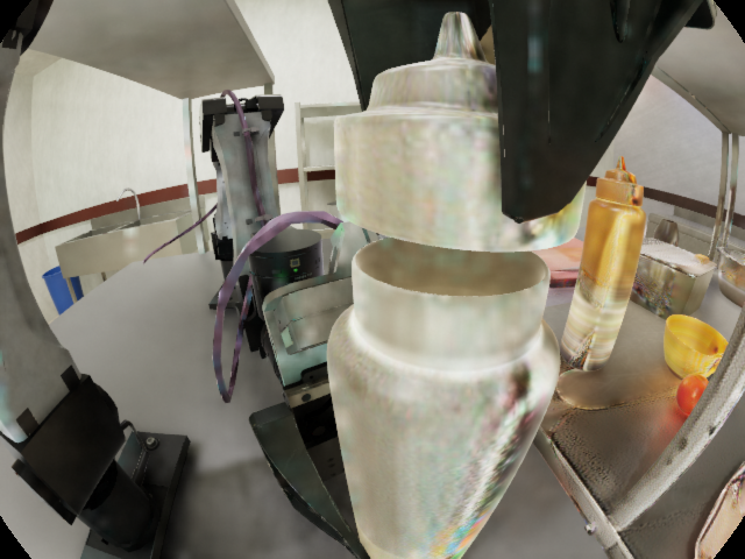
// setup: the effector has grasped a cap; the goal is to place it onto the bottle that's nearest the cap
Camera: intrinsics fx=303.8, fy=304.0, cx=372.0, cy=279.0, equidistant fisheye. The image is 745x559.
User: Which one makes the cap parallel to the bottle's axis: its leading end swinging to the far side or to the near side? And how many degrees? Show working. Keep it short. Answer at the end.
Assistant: If it were straight, the cap would be seen about 82° from end-on
It's seen about 75° from end-on
Its top leans 82 - 75 = 7° to the near side, so its leading end points to the far side
So: near side, 7°
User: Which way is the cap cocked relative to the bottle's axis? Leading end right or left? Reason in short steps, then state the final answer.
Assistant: Leading end at [458, 203]
30 mm back along its center line: [463, 80]
If it were straight, that would be at [457, 83]
The difference has a component of 5.7 px right
At about 4.28 px/mm, that's 5.7 / 4.28 = 1.3 mm
Its top leans asin(1.3 / 30) = 2° that way, so its leading end points left
So: left
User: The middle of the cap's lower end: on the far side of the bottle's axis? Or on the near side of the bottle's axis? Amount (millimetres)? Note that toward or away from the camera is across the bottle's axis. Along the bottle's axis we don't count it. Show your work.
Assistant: Leading end at [458, 203], bottle at [451, 255]
Gap along the axis ≈ 14.2 mm
Pushed straight on, it lands at [455, 257]
Its miss has a component of 2.4 px to the near side
Scale that way ≈ 1.16 px/mm
Offset = 2.4 / 1.16 = 2.1 mm
So: near side, 2.1 mm
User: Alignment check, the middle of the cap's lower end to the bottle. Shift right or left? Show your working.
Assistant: Leading end at [458, 203], bottle at [451, 255]
Gap along the axis ≈ 14.2 mm
Pushed straight on, it lands at [455, 257]
Its miss has a component of 4.4 px right
Scale that way ≈ 3.79 px/mm
Offset = 4.4 / 3.79 = 1.2 mm
So: left
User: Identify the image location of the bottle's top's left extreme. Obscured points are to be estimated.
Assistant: [355, 249]
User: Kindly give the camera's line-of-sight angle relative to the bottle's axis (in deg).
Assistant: 73°
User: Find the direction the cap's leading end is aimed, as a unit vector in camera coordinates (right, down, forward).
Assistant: [0.02, 0.87, 0.50]
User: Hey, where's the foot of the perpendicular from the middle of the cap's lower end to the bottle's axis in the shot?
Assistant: [453, 201]
